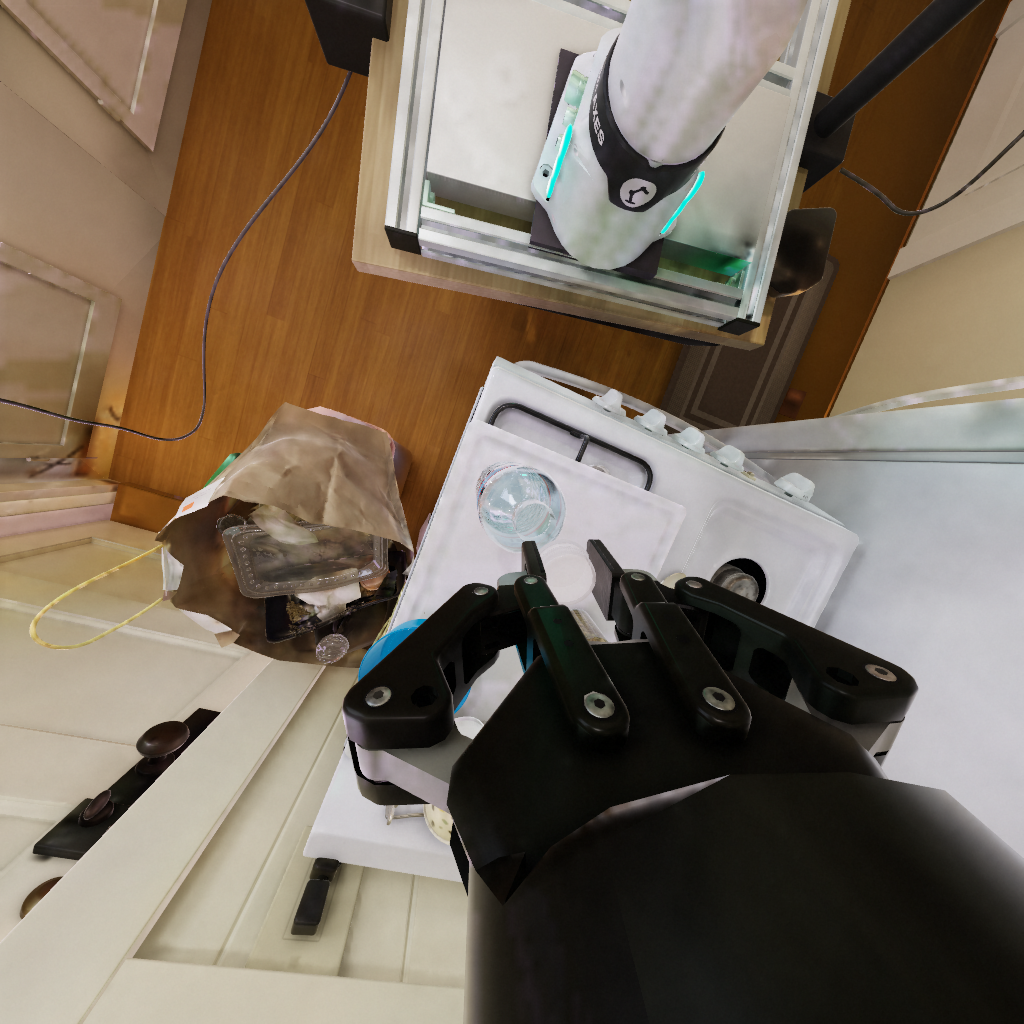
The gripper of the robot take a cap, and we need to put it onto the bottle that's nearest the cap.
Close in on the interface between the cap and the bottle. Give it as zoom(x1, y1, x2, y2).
zoom(470, 450, 630, 610)
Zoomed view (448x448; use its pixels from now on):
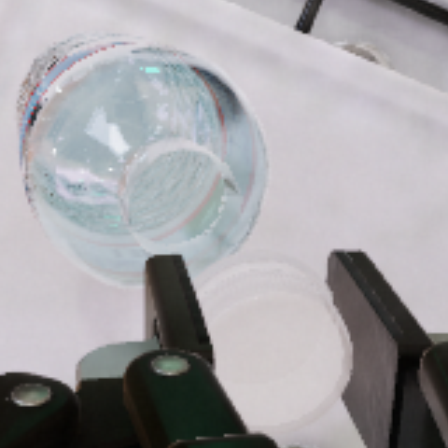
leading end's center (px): (255, 324)
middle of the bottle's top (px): (185, 207)
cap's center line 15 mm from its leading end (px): (272, 368)
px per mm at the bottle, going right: 4.7
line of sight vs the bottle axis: 16°
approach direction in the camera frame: [-0.13, -0.16, 0.98]
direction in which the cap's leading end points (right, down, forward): [-0.05, -0.32, 0.95]
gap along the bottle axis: 35.5 mm
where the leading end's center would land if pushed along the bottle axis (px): (210, 271)
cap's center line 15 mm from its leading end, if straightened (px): (280, 354)
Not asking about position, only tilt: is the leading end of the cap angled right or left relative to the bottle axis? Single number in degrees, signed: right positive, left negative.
5
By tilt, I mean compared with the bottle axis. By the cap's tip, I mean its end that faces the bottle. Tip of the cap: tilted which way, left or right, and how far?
5° to the right
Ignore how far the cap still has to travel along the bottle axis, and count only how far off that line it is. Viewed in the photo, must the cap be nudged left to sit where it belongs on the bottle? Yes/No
Yes
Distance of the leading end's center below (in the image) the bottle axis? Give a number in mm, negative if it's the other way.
14.0
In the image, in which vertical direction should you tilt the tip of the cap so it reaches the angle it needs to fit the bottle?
Down
